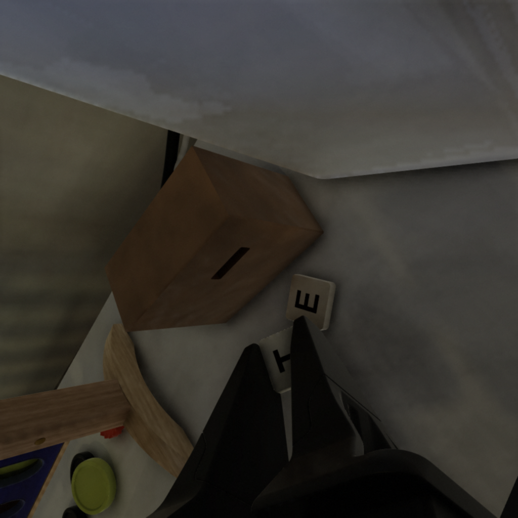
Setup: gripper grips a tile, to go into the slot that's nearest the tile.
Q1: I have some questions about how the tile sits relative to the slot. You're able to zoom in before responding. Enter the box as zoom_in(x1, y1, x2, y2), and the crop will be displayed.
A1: zoom_in(190, 200, 350, 360)
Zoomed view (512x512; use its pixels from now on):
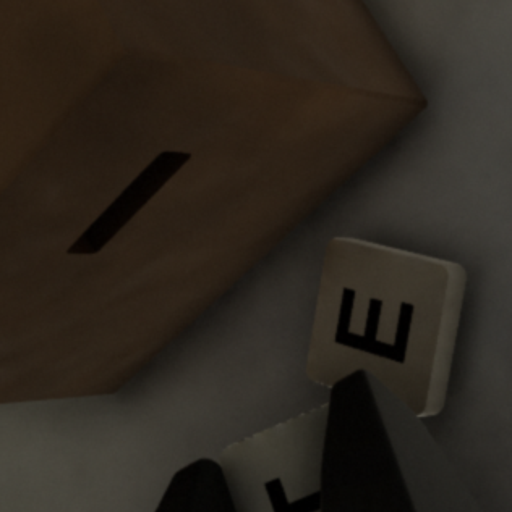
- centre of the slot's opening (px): [127, 204]
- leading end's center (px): [297, 421]
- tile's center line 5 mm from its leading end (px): [312, 462]
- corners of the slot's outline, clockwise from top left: [162, 150], [194, 153], [95, 254], [63, 253]
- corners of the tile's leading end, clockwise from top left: [213, 450], [371, 382], [380, 391], [226, 457]
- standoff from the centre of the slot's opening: 31 mm
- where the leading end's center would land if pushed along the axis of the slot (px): [183, 201]
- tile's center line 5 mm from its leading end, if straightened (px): [317, 460]

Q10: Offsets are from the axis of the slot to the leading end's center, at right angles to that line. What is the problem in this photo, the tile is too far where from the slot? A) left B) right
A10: B

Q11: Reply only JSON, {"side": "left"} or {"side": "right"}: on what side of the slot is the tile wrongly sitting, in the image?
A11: {"side": "right"}

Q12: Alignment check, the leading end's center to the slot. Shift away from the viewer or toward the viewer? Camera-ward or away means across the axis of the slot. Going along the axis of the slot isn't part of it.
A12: toward

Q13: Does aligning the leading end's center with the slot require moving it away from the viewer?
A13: no

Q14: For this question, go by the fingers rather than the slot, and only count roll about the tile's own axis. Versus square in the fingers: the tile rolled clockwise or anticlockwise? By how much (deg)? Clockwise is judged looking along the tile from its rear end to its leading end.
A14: clockwise, 18 deg

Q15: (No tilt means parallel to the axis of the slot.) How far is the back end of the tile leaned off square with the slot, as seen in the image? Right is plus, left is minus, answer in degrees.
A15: -7°

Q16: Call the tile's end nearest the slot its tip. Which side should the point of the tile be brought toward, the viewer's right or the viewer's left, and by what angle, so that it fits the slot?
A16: The viewer's left, 7°

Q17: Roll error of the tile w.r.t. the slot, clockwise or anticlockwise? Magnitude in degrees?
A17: clockwise, 28 deg
